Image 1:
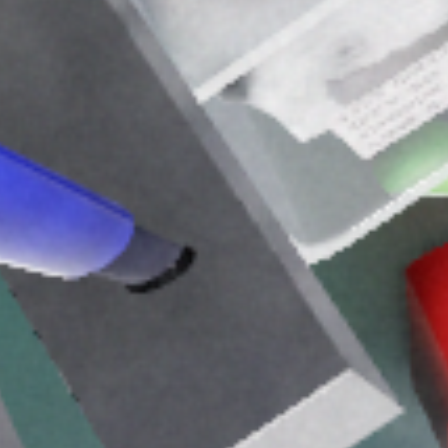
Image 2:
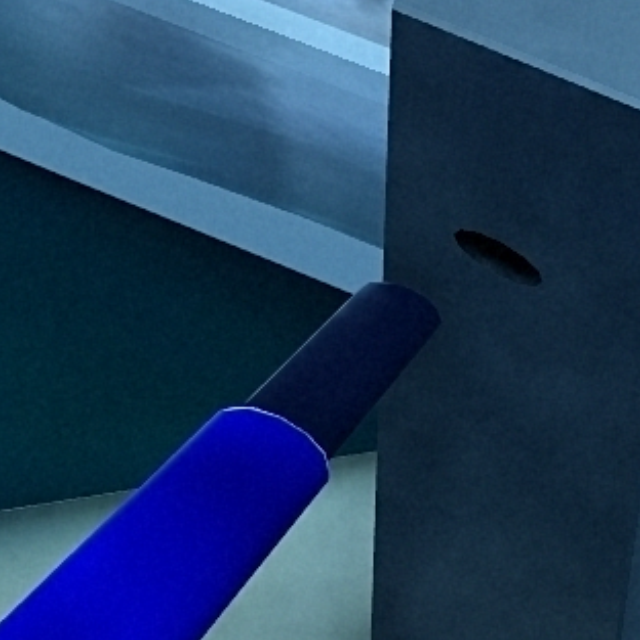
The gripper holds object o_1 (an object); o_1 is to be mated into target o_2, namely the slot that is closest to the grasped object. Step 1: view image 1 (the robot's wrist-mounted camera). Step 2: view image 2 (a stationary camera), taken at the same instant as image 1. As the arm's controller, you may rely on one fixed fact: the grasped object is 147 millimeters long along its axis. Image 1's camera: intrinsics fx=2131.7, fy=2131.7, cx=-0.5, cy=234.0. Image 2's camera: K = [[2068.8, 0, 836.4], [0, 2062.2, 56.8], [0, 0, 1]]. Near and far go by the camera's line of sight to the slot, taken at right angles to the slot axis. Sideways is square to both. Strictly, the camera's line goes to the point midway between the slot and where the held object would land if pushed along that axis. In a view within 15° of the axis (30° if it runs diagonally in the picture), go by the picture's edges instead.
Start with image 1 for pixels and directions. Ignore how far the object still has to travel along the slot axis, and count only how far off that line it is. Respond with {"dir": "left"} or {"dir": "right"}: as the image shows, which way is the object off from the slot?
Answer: {"dir": "right"}

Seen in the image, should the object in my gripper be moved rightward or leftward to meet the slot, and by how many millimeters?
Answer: Leftward, 3 mm

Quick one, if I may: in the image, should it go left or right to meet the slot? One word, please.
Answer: left

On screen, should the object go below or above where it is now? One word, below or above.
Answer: above

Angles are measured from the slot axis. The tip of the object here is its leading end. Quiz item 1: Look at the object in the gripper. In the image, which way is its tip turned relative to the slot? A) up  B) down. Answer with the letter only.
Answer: A

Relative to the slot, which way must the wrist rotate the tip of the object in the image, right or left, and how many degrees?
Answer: Left, 2 degrees

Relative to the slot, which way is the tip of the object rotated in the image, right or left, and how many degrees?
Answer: Right, 2 degrees
